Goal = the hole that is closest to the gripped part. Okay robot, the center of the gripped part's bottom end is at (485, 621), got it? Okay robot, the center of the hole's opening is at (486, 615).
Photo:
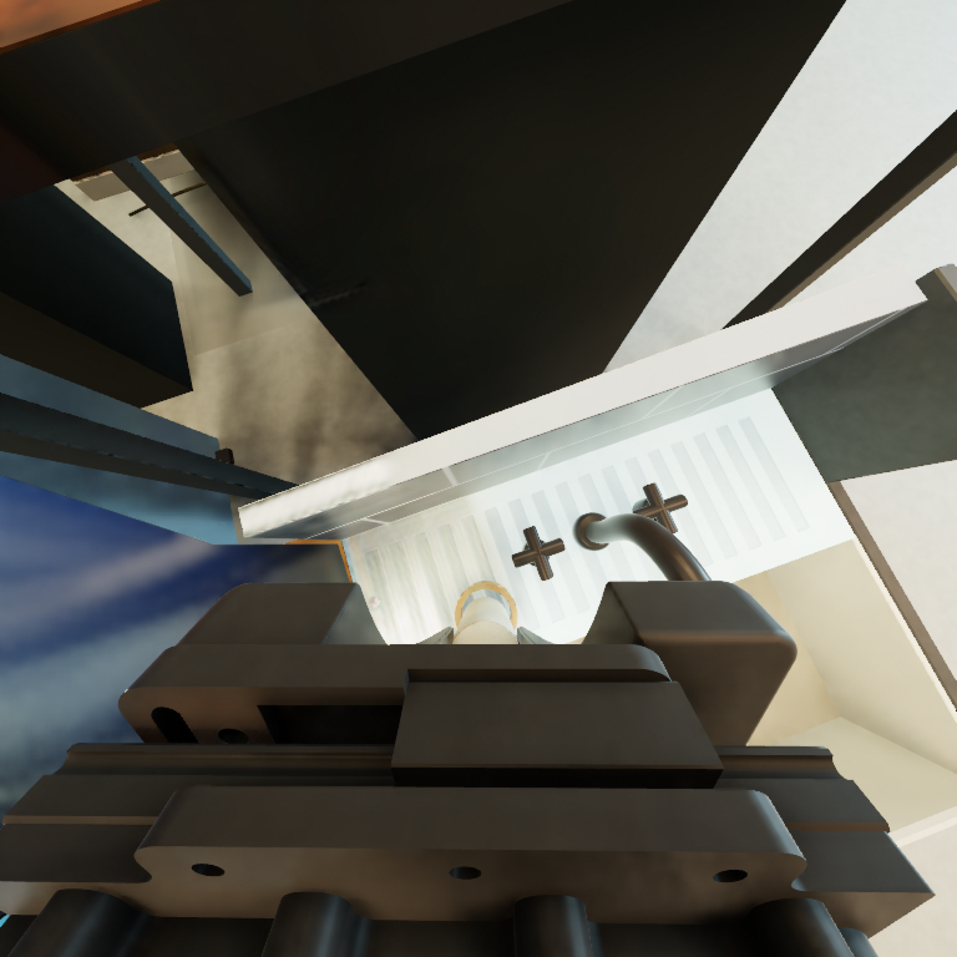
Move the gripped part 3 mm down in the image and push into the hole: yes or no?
No. That move goes the wrong way. Swing the gripped part's back end 3 degrees down in the image, pivoting on its leading end. Shift the gripped part 3 mm up in the image. Then slide it straight in.
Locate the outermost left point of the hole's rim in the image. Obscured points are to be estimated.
(460, 615)
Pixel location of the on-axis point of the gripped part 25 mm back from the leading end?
(485, 629)
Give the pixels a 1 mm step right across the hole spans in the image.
1.6
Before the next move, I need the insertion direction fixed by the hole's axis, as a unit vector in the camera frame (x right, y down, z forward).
[0.04, 0.19, 0.98]
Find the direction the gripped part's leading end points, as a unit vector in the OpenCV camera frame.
[0.02, 0.24, 0.97]
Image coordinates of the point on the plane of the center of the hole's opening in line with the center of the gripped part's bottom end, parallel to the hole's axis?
(485, 620)
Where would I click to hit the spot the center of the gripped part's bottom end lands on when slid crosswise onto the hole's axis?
(486, 616)
